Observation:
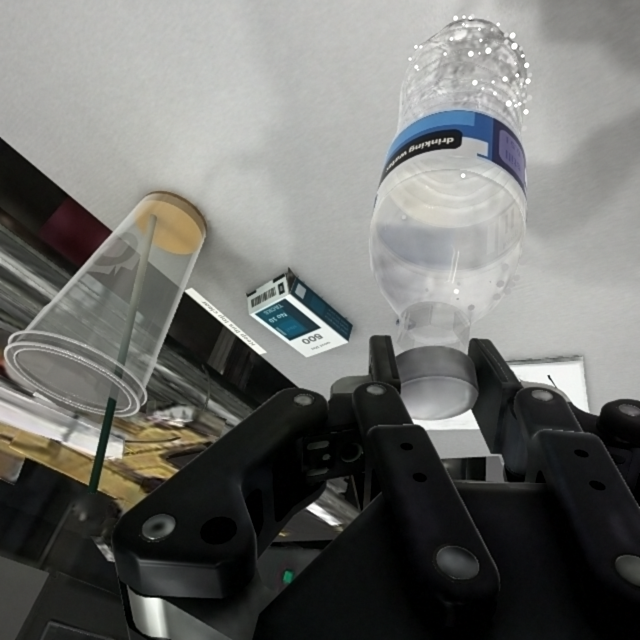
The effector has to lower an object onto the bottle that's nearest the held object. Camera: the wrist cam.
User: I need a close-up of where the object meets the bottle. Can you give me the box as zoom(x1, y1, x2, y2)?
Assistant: zoom(340, 280, 490, 430)
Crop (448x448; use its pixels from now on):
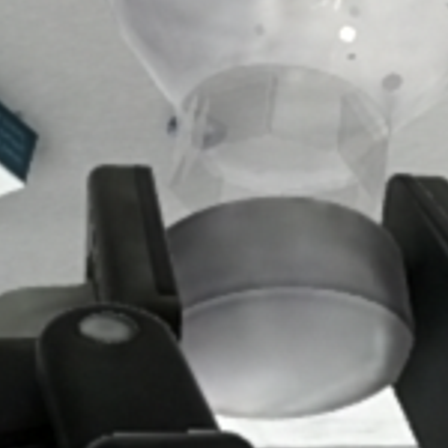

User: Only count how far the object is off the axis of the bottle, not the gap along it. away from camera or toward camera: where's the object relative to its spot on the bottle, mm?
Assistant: away from camera, 3.2 mm

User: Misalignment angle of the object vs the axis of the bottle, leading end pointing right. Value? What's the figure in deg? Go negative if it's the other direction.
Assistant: -11

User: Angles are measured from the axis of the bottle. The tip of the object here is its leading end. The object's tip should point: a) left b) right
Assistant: b

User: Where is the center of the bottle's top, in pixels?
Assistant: [273, 192]

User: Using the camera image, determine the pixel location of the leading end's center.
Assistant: [266, 267]

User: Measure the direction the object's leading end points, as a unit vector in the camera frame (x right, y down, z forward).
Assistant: [0.05, -0.78, 0.62]

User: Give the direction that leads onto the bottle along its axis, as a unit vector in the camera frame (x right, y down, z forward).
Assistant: [0.23, -0.78, 0.58]

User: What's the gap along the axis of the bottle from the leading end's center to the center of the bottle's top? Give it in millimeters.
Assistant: 8.3 mm

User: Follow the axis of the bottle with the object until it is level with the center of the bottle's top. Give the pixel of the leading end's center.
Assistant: [273, 208]
